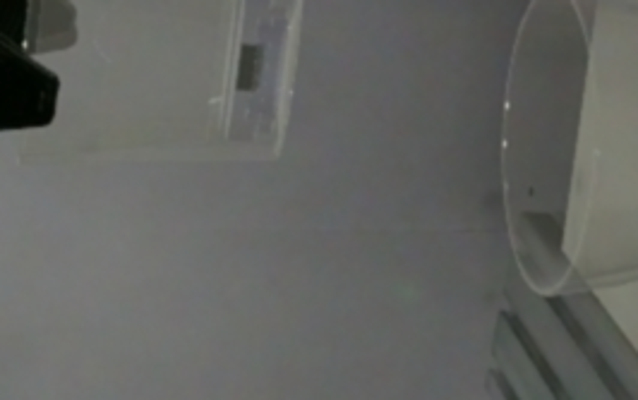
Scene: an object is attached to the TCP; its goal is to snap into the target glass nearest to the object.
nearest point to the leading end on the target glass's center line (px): [289, 149]
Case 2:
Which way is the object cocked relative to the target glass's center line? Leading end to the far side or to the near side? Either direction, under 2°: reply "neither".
near side
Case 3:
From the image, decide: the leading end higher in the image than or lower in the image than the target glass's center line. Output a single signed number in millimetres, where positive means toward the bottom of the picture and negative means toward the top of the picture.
-20
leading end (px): [290, 71]
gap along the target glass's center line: 68 mm
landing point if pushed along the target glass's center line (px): [548, 63]
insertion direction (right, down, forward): [1.00, -0.03, 0.00]
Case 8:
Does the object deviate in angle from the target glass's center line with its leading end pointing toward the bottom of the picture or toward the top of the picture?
down
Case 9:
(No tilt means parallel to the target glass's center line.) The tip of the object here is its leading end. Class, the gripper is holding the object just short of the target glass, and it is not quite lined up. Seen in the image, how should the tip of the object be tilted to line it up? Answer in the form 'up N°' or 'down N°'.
up 7.3°
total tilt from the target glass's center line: 10.1°
